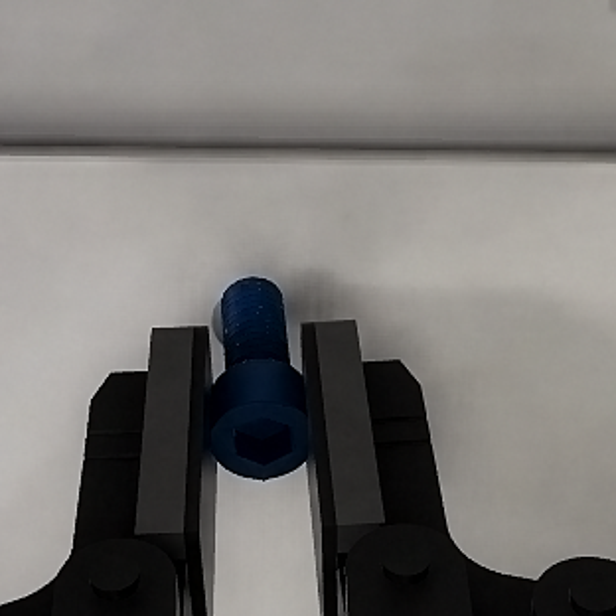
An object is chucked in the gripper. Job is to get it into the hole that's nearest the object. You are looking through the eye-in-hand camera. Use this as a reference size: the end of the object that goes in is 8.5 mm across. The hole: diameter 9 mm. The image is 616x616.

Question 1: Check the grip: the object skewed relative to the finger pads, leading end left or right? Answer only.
Left
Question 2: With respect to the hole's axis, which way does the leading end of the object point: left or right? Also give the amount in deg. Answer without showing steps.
12.0 degrees left
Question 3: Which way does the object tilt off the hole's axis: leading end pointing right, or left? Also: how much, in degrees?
12.0 degrees left
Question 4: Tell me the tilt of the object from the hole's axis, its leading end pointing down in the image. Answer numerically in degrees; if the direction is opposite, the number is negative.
-25.6
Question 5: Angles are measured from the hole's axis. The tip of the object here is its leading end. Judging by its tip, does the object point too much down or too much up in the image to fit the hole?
up
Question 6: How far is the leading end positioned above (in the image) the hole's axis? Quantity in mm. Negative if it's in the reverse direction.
4.4
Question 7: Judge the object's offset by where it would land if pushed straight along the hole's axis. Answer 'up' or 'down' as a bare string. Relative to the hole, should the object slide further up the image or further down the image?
down
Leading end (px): (251, 299)
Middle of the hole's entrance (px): (244, 321)
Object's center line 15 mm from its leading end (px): (257, 370)
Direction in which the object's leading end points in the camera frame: [-0.10, -0.60, 0.80]
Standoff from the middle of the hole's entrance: 6.6 mm
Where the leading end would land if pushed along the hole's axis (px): (260, 290)
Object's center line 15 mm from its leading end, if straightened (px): (229, 321)
